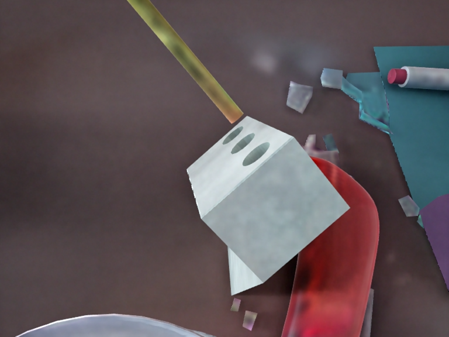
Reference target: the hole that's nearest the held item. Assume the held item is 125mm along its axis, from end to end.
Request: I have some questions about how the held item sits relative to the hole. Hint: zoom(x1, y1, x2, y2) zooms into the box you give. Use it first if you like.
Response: zoom(160, 30, 300, 170)
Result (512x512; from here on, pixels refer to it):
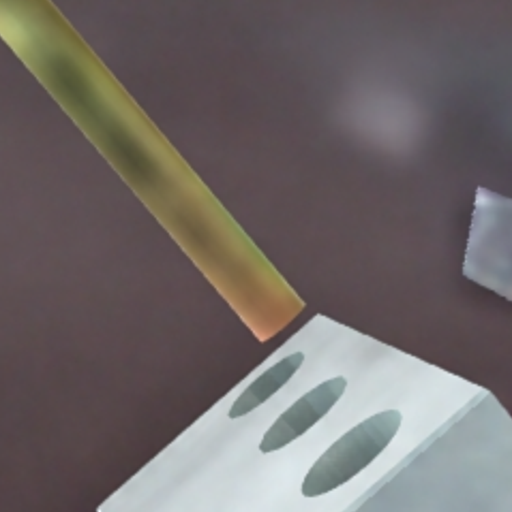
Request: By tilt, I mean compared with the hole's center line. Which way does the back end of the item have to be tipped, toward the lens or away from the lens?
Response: Toward the lens
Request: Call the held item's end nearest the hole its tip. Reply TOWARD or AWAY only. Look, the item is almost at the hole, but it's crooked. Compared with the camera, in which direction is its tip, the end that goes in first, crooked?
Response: TOWARD
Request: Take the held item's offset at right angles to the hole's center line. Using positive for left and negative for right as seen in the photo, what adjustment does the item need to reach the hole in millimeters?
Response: +4.5 mm
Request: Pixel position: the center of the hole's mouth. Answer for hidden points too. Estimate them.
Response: (302, 414)
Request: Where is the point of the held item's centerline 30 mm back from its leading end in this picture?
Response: (88, 89)
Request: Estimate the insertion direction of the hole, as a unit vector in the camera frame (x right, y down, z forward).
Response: [0.64, 0.71, 0.28]
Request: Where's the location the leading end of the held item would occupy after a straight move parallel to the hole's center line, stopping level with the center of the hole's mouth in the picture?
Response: (334, 384)
